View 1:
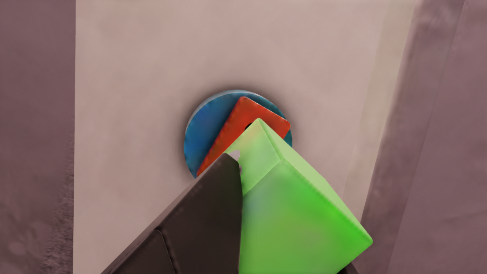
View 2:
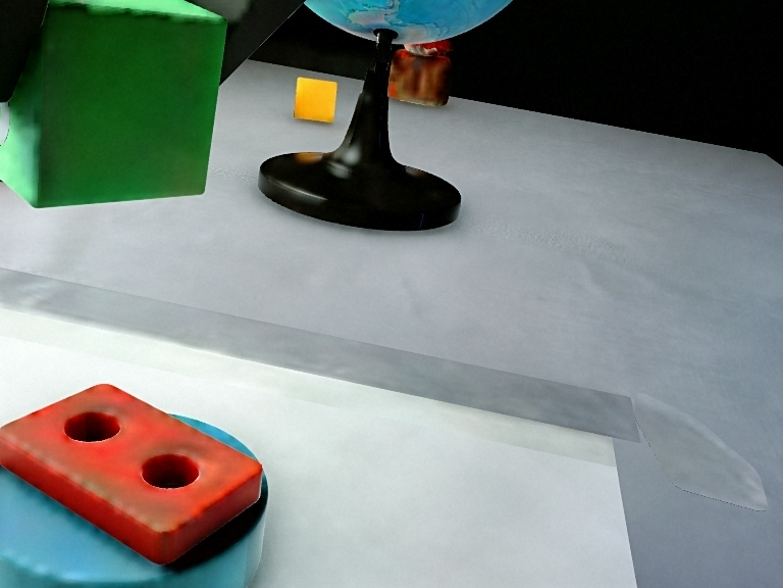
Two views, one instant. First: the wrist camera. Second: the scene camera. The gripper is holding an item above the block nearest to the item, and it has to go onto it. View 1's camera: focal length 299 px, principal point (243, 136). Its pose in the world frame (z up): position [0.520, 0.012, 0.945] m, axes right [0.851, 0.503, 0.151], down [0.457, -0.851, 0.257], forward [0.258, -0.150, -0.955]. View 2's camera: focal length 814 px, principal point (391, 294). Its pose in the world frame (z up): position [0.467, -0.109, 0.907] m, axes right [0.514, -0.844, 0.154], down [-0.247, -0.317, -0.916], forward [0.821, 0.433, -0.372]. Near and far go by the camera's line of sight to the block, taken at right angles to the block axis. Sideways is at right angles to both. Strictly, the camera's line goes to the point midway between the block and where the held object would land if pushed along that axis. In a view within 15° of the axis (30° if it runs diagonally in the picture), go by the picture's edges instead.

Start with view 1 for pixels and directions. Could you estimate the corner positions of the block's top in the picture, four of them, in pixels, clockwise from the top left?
(243, 95), (293, 124), (244, 204), (194, 181)
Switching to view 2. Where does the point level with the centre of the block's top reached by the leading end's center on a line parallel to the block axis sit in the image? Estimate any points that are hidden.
(79, 452)
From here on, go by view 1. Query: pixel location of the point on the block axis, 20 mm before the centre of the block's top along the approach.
(251, 168)
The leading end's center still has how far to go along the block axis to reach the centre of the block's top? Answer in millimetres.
52 mm
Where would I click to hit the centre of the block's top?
(243, 152)
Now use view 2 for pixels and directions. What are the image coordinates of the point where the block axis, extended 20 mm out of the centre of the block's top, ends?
(134, 348)
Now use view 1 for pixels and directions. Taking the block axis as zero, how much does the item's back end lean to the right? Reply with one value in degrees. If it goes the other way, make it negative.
-4
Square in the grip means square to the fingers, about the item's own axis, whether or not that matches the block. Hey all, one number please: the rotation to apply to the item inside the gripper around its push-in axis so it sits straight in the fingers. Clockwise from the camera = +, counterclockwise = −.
-2°
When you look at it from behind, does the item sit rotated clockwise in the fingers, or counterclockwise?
clockwise
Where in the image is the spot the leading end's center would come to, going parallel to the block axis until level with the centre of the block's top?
(234, 135)
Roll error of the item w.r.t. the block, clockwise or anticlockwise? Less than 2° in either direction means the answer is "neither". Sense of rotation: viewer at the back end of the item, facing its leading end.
clockwise
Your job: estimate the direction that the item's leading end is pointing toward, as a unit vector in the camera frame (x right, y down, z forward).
[-0.10, -0.32, 0.94]
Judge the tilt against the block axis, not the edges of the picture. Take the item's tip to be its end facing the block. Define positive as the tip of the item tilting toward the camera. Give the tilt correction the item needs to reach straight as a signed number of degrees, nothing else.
-2
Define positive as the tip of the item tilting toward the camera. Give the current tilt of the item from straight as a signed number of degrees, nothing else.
2
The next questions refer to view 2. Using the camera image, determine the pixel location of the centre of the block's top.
(130, 446)
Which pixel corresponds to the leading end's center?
(82, 170)
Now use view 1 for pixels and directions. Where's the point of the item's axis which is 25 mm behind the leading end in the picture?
(277, 243)
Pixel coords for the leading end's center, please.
(258, 183)
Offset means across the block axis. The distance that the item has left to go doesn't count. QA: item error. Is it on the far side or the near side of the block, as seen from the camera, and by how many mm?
Near side, 9 mm
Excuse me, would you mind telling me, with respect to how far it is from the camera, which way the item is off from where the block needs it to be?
Too near the camera
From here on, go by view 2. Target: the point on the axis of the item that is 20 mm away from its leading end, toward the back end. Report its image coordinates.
(91, 38)
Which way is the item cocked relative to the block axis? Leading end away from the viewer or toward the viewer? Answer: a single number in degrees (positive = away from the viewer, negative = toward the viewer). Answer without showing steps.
4
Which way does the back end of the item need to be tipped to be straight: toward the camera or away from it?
The back end needs to be tipped away from the camera.
